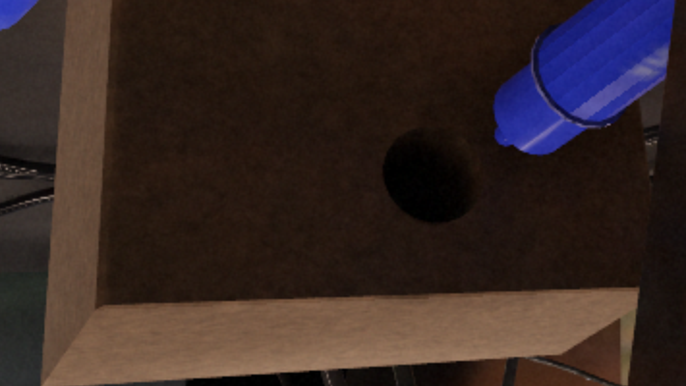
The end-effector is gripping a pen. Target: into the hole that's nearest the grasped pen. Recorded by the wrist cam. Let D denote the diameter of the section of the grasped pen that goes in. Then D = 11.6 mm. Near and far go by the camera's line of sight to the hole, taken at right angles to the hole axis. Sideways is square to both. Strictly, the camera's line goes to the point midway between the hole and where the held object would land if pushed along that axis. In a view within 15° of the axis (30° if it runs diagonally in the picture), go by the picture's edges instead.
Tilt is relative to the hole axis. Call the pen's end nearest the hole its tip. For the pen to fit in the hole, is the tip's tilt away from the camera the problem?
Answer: No
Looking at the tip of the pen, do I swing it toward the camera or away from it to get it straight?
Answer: Away
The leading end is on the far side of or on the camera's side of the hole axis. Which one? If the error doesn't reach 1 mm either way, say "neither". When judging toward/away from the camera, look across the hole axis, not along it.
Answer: Far side
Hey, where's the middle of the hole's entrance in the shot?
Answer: [434, 174]
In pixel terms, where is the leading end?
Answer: [500, 138]
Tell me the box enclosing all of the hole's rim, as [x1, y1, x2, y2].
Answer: [382, 126, 483, 222]
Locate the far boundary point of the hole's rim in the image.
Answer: [468, 142]
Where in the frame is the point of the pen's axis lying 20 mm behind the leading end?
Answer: [580, 79]
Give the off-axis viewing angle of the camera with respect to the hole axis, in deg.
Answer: 29.0
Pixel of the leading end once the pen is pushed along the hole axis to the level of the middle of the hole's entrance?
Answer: [487, 151]
